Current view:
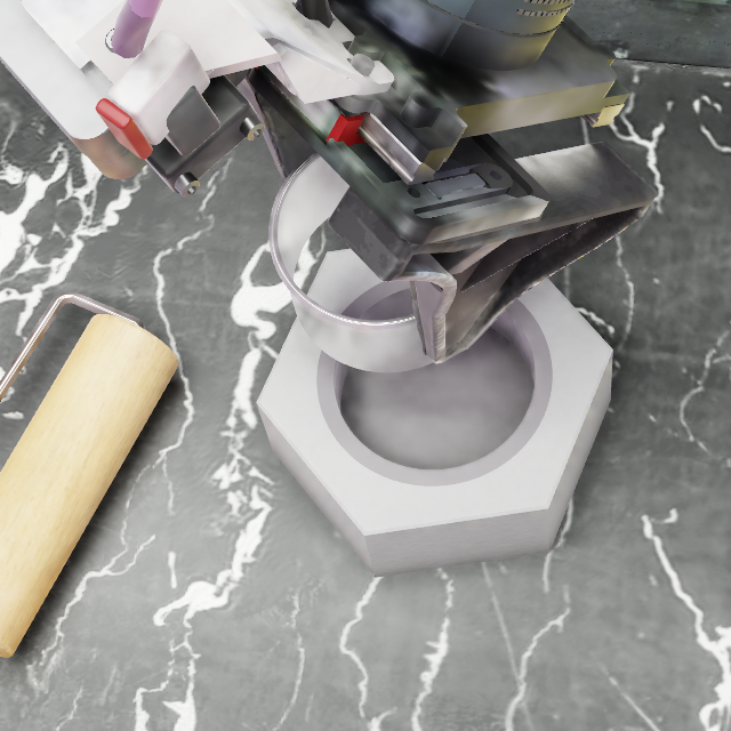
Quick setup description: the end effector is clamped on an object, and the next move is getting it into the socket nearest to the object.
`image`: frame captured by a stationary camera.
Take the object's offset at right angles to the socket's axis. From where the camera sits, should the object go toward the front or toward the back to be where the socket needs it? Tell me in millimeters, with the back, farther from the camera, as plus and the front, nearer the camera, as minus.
-19.5 mm
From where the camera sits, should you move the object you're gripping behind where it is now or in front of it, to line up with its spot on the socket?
In front
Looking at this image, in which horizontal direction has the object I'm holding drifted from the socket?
To the left.
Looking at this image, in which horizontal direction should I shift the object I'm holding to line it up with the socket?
To the right.
